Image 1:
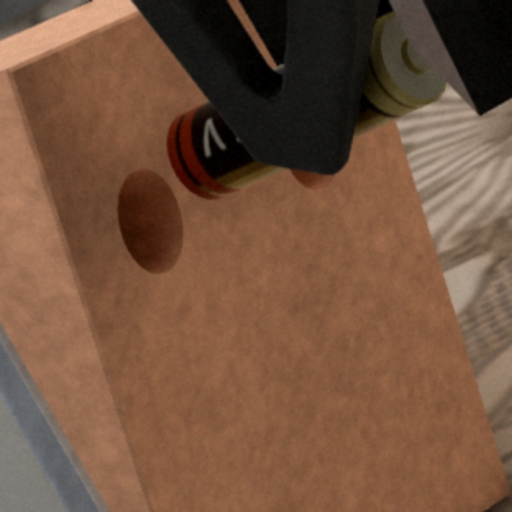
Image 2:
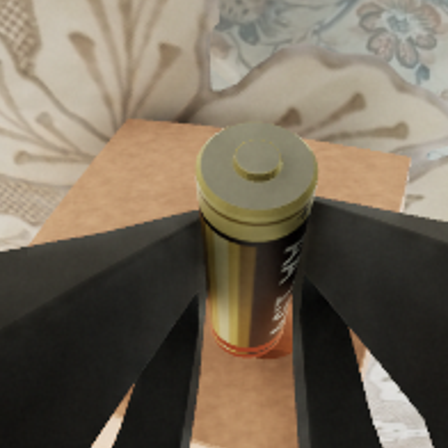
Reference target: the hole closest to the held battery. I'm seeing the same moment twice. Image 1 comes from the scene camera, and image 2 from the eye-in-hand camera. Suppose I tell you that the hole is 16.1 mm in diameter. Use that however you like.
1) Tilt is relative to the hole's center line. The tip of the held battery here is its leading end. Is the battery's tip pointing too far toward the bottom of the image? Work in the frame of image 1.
Yes
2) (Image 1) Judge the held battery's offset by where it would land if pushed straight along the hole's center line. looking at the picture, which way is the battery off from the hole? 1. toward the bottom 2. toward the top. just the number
2
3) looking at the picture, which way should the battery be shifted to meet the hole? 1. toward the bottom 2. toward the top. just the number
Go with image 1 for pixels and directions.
1
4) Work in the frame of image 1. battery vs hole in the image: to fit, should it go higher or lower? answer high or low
low
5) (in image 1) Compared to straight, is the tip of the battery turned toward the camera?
No
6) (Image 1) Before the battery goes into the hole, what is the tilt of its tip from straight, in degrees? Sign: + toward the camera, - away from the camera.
-12°
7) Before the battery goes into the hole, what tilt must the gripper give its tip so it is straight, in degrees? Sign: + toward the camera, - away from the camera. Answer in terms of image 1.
+12°
